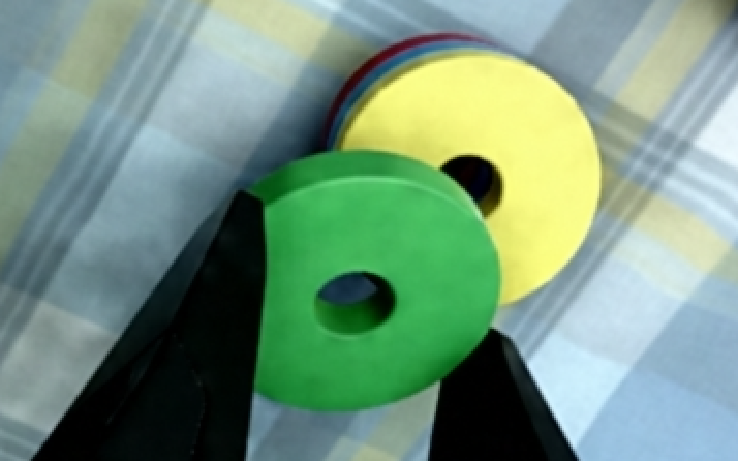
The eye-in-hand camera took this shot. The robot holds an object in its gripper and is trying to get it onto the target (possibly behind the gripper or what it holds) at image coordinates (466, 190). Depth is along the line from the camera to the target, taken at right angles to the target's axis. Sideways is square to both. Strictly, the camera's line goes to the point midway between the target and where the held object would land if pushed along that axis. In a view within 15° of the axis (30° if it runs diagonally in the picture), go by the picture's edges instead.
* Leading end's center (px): [346, 272]
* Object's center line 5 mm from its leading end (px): [351, 293]
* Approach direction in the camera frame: [-0.03, -0.30, 0.95]
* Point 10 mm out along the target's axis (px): [480, 211]
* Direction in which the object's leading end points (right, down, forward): [-0.10, -0.53, 0.84]
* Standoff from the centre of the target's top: 12 mm
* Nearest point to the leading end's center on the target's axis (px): [483, 214]
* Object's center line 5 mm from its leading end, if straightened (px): [349, 285]
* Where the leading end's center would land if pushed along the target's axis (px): [339, 245]
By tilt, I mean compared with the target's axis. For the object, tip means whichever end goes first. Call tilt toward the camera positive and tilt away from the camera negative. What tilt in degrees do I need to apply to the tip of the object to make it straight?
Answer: -15°
